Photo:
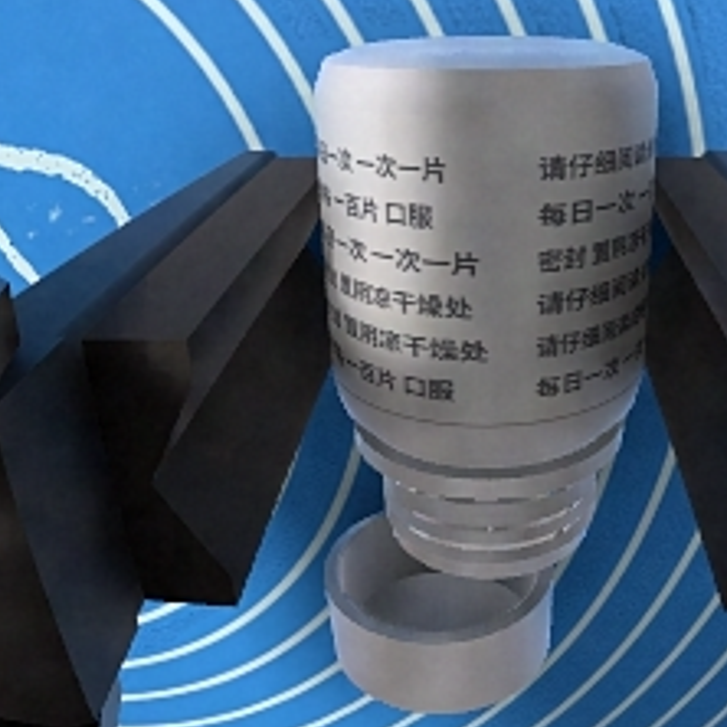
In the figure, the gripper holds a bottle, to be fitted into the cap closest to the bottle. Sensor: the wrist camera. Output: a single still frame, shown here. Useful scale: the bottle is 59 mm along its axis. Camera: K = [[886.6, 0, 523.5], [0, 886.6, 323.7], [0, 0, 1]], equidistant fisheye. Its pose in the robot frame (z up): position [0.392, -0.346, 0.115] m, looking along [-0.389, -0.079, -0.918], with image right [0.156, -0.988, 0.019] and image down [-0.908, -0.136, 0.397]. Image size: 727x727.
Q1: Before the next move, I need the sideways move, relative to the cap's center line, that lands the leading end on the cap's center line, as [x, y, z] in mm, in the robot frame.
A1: [-1.1, 7.3, -3.6]
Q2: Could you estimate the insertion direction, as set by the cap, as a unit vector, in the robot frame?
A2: [-0.99, -0.15, 0.00]
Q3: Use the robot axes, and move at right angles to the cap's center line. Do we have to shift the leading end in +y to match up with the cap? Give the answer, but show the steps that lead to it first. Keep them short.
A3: Move right ≈ -7.2 mm, along [0.15, -0.99, -0.06]
Move away from the camera ≈ 4.0 mm, along [-0.01, 0.06, -1.00]
y: -7.2 × -0.99 + 4.0 × 0.06 = 7.4 mm
Answer: Yes
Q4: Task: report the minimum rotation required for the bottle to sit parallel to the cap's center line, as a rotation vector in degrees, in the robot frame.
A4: [0, -1, 0]
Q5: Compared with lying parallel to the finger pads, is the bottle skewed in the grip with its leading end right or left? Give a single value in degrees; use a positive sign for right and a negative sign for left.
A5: 0
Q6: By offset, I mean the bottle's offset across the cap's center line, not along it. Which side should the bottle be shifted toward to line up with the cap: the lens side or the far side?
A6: the far side
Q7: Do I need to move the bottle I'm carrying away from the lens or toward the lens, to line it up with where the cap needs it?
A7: I need to move it away from the lens.
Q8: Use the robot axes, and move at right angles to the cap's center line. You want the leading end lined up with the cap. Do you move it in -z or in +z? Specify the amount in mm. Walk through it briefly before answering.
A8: Move right ≈ -7.2 mm, along [0.15, -0.99, -0.06]
Move away from the camera ≈ 4.0 mm, along [-0.01, 0.06, -1.00]
z: -7.2 × -0.06 + 4.0 × -1.0 = -3.6 mm
Answer: 3.6 mm -z
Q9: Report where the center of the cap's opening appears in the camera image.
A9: [437, 562]
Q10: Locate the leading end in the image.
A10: [490, 519]
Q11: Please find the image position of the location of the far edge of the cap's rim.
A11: [438, 506]
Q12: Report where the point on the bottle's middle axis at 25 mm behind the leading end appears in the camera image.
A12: [488, 341]
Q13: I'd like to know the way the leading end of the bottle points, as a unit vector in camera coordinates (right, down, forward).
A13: [-0.01, 0.93, 0.38]
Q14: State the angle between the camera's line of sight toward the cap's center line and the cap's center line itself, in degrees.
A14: 51
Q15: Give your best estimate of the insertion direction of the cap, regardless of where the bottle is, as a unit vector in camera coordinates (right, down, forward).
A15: [-0.01, 0.92, 0.40]
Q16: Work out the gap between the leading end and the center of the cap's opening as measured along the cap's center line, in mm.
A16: 10.1
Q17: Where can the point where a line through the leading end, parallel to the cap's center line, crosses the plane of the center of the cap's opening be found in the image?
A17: [491, 579]
